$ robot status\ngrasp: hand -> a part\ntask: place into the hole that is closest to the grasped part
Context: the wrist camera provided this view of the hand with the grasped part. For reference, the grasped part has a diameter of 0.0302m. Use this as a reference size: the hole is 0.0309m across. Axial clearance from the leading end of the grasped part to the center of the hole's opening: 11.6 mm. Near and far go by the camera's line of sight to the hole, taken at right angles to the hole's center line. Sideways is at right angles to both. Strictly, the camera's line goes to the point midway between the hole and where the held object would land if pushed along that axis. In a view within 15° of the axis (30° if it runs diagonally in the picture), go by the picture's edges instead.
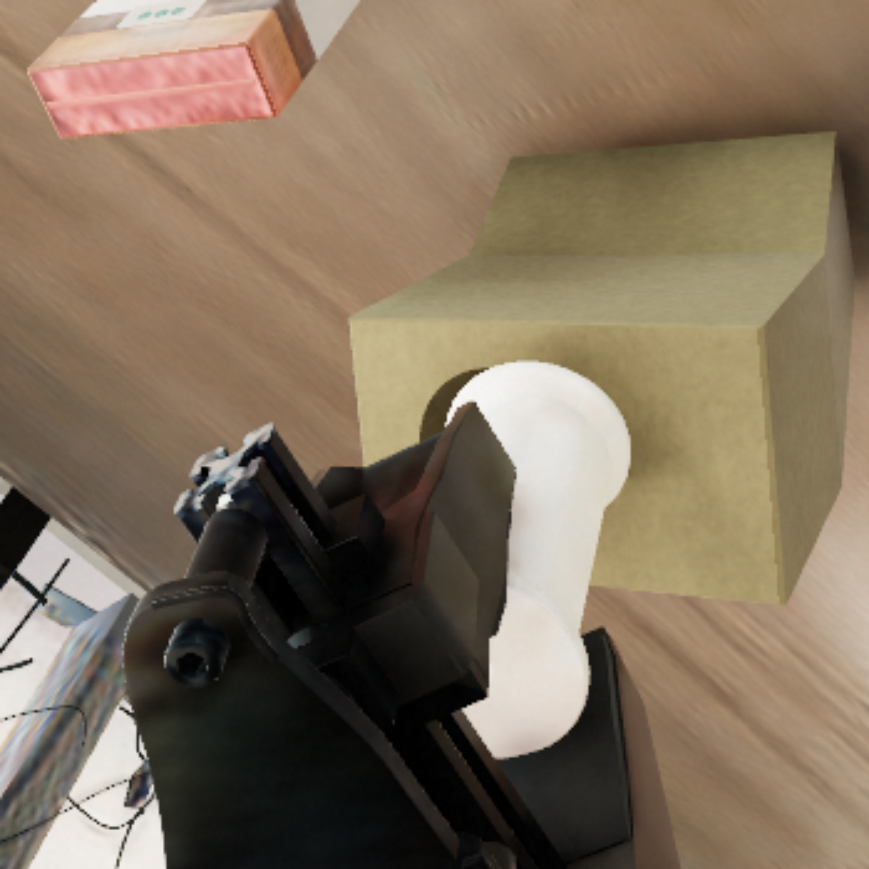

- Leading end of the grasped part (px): (538, 441)
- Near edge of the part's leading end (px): (600, 387)
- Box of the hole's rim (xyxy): [419, 368, 581, 539]
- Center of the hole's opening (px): (498, 454)
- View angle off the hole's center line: 32°
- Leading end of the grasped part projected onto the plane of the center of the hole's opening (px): (563, 417)
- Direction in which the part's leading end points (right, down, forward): [0.20, -0.36, 0.91]
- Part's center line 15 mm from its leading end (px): (521, 499)
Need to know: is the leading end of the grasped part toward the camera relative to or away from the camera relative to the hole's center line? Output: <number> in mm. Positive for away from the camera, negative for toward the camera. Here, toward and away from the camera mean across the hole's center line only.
-14.6
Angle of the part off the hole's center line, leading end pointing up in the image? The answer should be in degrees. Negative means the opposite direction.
18
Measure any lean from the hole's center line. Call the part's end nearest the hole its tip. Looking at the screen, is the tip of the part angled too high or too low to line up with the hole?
Too high
